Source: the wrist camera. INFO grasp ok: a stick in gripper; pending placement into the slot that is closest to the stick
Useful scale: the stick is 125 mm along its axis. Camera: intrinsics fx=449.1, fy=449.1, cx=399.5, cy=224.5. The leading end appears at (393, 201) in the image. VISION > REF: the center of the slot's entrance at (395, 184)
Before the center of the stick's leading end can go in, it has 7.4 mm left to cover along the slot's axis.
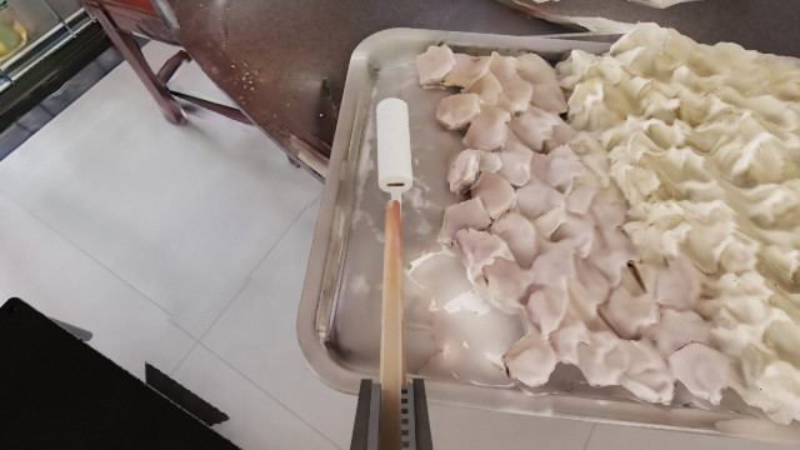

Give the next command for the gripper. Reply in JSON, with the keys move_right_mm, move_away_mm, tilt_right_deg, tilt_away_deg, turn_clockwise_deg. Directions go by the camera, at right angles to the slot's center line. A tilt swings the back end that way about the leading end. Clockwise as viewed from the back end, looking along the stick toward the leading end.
{"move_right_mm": 1.5, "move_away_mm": -3.5, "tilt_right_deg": 2, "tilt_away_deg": 20, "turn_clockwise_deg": 0}
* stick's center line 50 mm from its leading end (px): (393, 280)
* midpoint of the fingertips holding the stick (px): (392, 395)
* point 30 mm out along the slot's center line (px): (398, 240)
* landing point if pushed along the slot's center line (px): (392, 188)
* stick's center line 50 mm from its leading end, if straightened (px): (397, 300)
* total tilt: 20°
